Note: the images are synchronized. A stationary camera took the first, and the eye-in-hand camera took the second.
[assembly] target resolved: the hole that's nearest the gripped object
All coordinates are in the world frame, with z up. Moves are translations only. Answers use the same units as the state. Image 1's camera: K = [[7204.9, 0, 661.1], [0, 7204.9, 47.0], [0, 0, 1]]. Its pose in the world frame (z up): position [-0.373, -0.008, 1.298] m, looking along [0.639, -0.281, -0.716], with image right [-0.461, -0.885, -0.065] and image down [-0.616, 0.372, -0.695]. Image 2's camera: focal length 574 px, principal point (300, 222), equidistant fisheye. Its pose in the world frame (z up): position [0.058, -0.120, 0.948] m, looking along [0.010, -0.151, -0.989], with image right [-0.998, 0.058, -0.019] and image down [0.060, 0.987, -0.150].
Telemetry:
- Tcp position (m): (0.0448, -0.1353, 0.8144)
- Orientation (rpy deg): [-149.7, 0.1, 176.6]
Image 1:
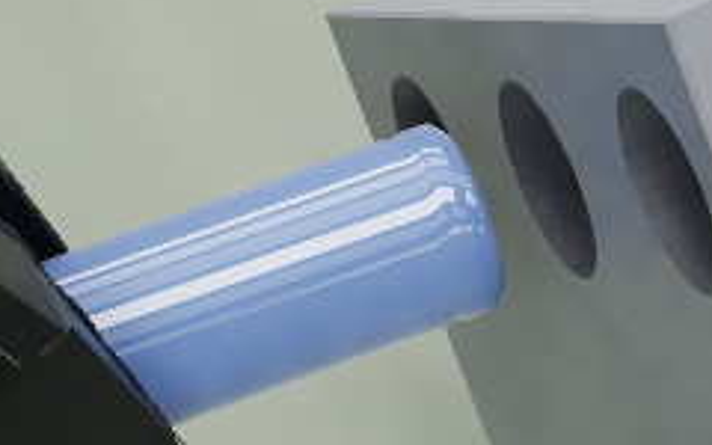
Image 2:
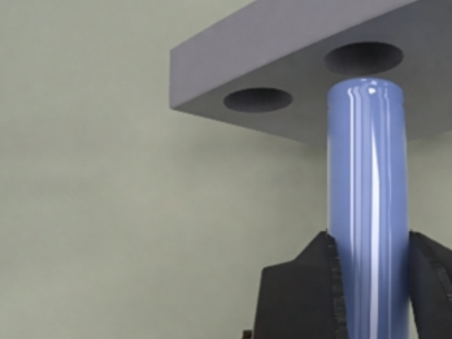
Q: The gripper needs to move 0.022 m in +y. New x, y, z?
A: (0.0448, -0.1133, 0.8144)
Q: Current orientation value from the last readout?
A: [-149.7, 0.1, 176.6]
